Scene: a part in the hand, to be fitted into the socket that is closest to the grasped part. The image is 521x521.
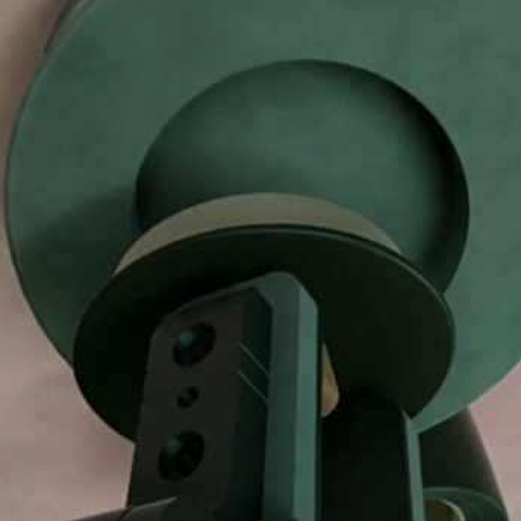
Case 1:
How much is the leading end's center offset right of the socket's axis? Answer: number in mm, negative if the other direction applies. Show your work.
Leading end at [260, 304], socket at [299, 230]
Gap along the axis ≈ 17.6 mm
Pushed straight in, it lands at [257, 258]
Its miss has a component of 44.4 px left
Scale that way ≈ 5.51 px/mm
Offset = 44.4 / 5.51 = 8.1 mm
Final answer: -8.1
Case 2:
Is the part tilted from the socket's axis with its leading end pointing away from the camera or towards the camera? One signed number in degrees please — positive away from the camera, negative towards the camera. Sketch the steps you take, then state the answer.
Leading end at [260, 304]
10 mm back along its center line: [263, 351]
If it were straight, that would be at [262, 335]
The difference has a component of 17.8 px away from the camera
At about 5.39 px/mm, that's 17.8 / 5.39 = 3.3 mm
Its tail end leans asin(3.3 / 10) = 19° that way, so its leading end points towards the camera
Final answer: -19
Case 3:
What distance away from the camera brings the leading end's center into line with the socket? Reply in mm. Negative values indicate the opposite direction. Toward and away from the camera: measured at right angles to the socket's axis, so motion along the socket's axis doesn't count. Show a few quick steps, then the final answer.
Leading end at [260, 304], socket at [299, 230]
Gap along the axis ≈ 17.6 mm
Pushed straight in, it lands at [257, 258]
Its miss has a component of 23.0 px away from the camera
Scale that way ≈ 5.0 px/mm
Offset = 23.0 / 5.0 = 4.6 mm
Final answer: -4.6
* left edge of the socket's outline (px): [132, 248]
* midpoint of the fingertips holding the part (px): [298, 400]
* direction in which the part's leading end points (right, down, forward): [-0.05, -0.77, 0.64]
